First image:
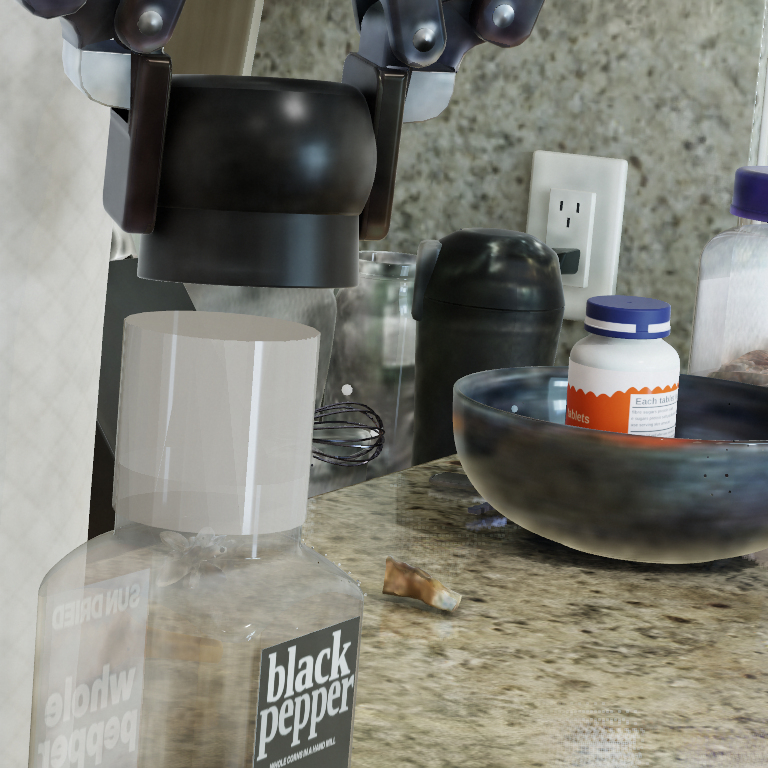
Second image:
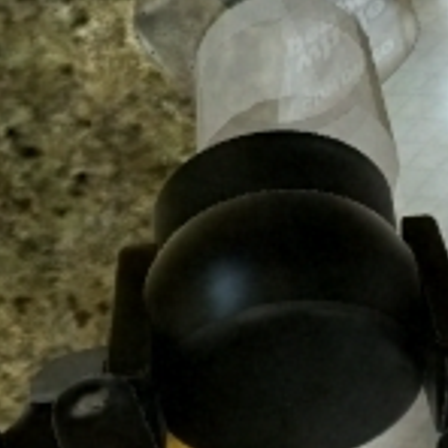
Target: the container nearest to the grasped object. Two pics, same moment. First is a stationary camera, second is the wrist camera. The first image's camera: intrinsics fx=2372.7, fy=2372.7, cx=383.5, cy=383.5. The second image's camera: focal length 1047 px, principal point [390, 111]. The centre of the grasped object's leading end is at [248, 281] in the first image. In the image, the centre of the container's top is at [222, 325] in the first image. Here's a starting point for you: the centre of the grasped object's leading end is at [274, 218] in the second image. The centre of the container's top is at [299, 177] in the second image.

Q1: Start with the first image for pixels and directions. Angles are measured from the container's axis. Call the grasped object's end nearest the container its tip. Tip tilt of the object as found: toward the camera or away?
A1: As found, the tip is tilted 4° toward the camera.
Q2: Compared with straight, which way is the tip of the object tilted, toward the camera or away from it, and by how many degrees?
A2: Toward the camera, 4°
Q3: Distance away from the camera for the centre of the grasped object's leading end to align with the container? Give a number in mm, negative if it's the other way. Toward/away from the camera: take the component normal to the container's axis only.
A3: -4
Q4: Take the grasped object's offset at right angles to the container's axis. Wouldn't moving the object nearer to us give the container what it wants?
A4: Yes
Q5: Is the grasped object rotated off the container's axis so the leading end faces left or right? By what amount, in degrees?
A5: right, 2 degrees
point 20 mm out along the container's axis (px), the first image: [229, 232]
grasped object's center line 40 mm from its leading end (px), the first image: [255, 94]
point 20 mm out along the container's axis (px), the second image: [307, 243]
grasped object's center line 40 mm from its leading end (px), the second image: [291, 386]
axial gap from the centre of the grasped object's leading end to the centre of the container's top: 9 mm
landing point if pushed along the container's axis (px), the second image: [271, 188]
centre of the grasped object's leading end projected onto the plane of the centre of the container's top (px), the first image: [245, 324]
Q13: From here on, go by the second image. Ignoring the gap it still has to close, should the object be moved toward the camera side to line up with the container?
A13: Yes
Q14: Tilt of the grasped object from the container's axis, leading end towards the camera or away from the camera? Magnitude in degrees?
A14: towards, 5 degrees
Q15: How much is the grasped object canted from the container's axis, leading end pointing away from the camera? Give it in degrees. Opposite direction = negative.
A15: -5
